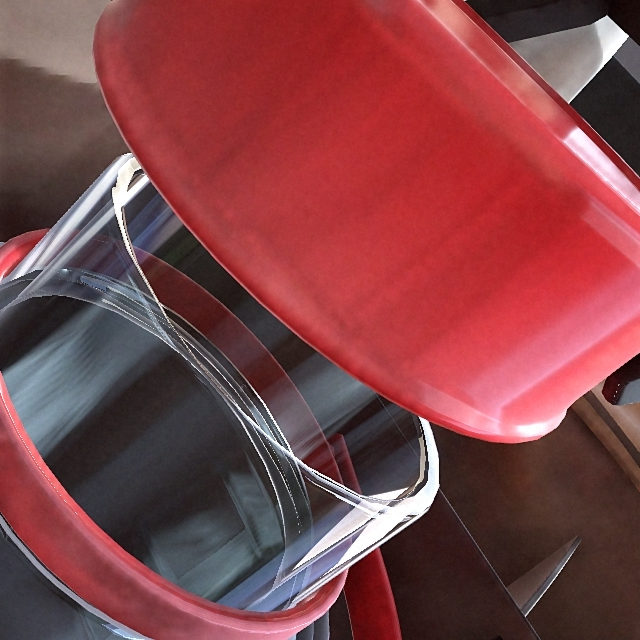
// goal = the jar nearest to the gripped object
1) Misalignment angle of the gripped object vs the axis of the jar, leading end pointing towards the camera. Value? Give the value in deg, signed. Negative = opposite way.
-9
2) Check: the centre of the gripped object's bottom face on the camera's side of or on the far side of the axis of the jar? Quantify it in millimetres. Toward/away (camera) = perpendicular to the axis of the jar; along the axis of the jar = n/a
10 mm to the camera's side
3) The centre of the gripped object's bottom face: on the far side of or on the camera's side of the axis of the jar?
camera's side
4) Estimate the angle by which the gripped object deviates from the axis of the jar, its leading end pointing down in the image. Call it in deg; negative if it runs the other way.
5
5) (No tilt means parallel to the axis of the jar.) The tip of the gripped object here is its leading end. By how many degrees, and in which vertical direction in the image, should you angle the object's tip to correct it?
5° up
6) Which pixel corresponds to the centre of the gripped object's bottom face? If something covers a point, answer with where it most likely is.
(356, 203)
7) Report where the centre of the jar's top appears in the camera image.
(295, 316)
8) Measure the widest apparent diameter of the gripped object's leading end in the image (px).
611
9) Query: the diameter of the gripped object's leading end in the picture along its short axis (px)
205
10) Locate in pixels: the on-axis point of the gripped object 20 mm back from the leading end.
(428, 125)
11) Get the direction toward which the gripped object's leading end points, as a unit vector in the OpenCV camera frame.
[-0.62, 0.63, 0.46]
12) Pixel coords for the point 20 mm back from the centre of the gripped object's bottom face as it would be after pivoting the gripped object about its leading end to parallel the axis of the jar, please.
(436, 131)
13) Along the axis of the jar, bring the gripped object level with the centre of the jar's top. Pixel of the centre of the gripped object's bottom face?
(255, 295)
